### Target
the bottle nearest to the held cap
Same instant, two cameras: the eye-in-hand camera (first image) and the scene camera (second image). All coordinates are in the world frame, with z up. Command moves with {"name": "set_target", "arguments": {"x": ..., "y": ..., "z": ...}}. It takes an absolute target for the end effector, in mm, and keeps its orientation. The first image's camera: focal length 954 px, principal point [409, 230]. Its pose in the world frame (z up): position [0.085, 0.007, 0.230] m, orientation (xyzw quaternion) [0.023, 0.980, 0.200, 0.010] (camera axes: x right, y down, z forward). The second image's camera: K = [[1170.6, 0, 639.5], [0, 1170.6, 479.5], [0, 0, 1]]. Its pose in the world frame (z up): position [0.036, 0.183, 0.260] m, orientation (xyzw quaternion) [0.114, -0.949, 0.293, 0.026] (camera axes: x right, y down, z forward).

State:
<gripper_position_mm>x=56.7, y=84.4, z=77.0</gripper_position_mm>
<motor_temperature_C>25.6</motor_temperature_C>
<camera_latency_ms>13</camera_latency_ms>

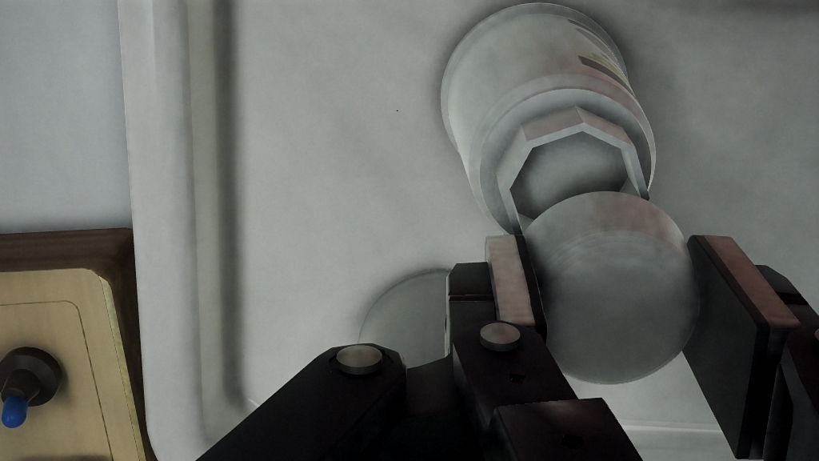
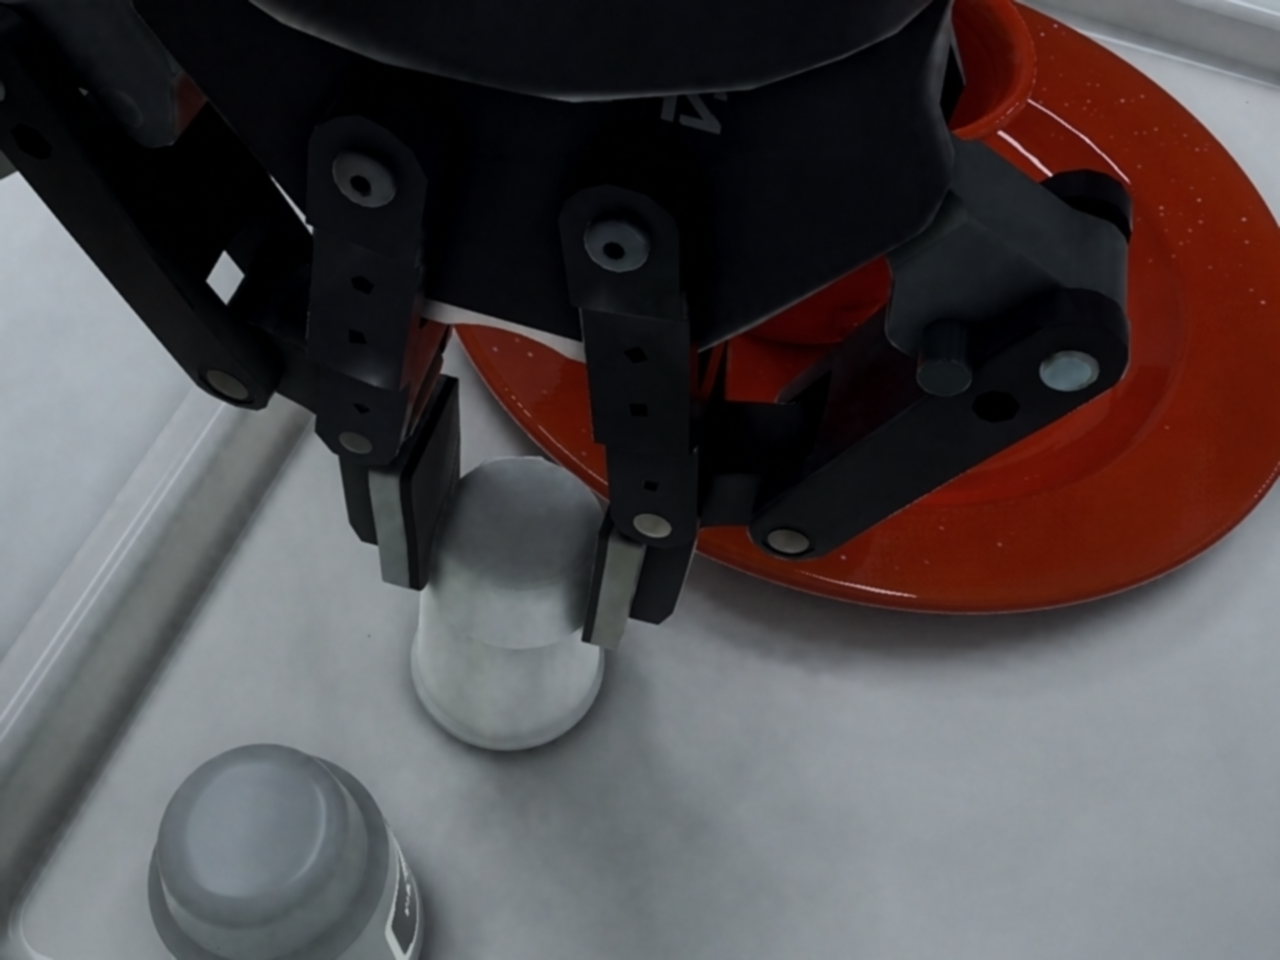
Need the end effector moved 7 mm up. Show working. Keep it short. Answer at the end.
Now at x=56.7, y=84.4, z=77.0
Move by x=0.0, y=0.0, z=7.0
x: 56.7 + 0.0 = 56.7
y: 84.4 + 0.0 = 84.4
z: 77.0 + 7.0 = 84.0
=> {"name": "set_target", "arguments": {"x": 56.7, "y": 84.4, "z": 84.0}}
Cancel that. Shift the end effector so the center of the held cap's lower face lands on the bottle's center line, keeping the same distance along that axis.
{"name": "set_target", "arguments": {"x": 60.6, "y": 70.5, "z": 77.0}}
